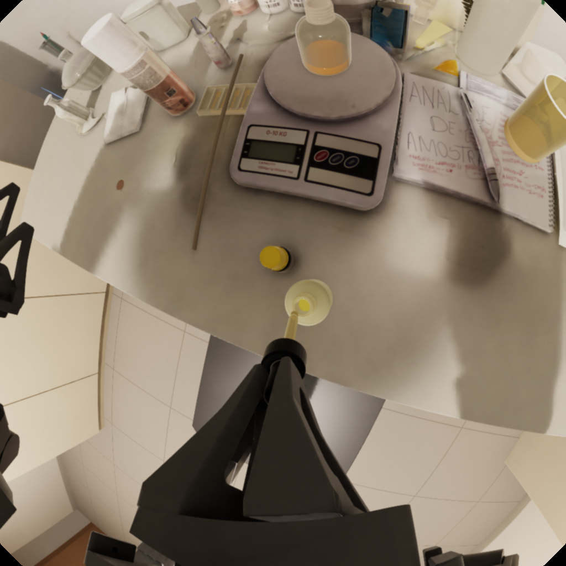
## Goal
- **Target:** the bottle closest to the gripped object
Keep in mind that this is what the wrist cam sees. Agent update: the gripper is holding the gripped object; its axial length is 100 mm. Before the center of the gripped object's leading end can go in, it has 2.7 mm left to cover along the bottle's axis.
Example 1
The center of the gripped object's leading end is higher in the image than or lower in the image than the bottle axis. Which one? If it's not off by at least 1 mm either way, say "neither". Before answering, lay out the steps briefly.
Leading end at (294, 313), bottle at (302, 306)
Gap along the axis ≈ 2.7 mm
Pushed straight in, it lands at (295, 312)
Its miss has a component of 6.3 px down in the image
Scale that way ≈ 1.3 px/mm
Offset = 6.3 / 1.3 = 4.8 mm
=> lower
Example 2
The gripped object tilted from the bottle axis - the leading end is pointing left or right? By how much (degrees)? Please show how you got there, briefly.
Leading end at (294, 313)
50 mm back along its center line: (287, 346)
If it were straight, that would be at (278, 325)
The difference has a component of 8.9 px right
At about 1.7 px/mm, that's 8.9 / 1.7 = 5.2 mm
Its tail end leans asin(5.2 / 50) = 6° that way, so its leading end points left
=> left, 6 deg
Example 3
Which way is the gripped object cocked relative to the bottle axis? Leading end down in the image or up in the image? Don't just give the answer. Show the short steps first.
Leading end at (294, 313)
50 mm back along its center line: (287, 346)
If it were straight, that would be at (278, 325)
The difference has a component of 21.3 px down in the image
At about 1.69 px/mm, that's 21.3 / 1.69 = 12.6 mm
Its tail end leans asin(12.6 / 50) = 15° that way, so its leading end points up in the image
=> up
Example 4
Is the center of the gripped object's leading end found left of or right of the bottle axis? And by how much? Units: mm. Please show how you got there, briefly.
Leading end at (294, 313), bottle at (302, 306)
Gap along the axis ≈ 2.7 mm
Pushed straight in, it lands at (295, 312)
Its miss has a component of 7.0 px left
Scale that way ≈ 1.3 px/mm
Offset = 7.0 / 1.3 = 5.4 mm
=> left, 5.4 mm
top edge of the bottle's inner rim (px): (302, 299)
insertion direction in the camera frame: [0.23, -0.02, 0.97]
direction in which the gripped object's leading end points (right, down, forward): [0.12, -0.28, 0.95]
